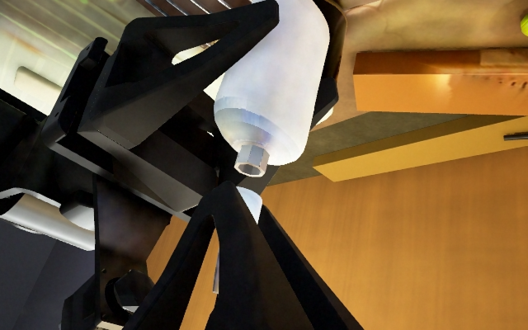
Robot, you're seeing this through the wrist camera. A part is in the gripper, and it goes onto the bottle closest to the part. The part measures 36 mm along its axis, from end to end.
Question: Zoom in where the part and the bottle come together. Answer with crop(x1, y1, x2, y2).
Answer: crop(170, 140, 360, 330)
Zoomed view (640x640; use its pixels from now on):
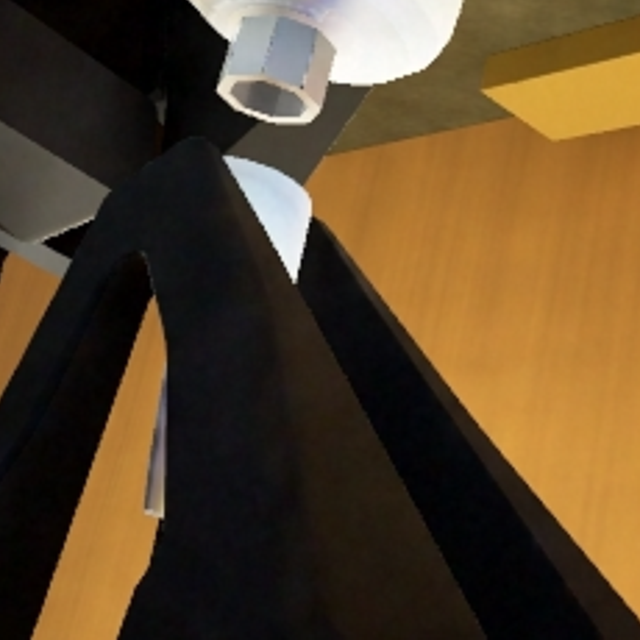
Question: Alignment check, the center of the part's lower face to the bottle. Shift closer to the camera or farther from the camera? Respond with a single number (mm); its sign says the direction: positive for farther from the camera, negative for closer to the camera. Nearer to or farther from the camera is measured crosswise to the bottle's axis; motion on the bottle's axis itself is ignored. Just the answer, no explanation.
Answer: -1
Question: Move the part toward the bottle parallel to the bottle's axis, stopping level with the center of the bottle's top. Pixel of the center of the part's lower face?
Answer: (266, 102)
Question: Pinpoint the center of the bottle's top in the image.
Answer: (267, 100)
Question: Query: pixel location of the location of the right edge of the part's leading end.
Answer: (310, 213)
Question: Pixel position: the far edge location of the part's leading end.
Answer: (230, 224)
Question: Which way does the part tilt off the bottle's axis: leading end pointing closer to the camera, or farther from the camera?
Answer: Farther
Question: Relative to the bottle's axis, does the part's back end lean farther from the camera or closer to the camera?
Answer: Closer
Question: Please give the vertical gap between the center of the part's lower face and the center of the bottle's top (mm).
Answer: 12
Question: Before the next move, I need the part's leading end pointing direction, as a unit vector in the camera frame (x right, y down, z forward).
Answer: [0.20, -0.82, 0.53]
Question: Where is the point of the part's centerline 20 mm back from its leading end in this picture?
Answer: (194, 363)
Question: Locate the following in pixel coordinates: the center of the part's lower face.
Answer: (239, 194)
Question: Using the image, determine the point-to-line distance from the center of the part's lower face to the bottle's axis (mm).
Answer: 1
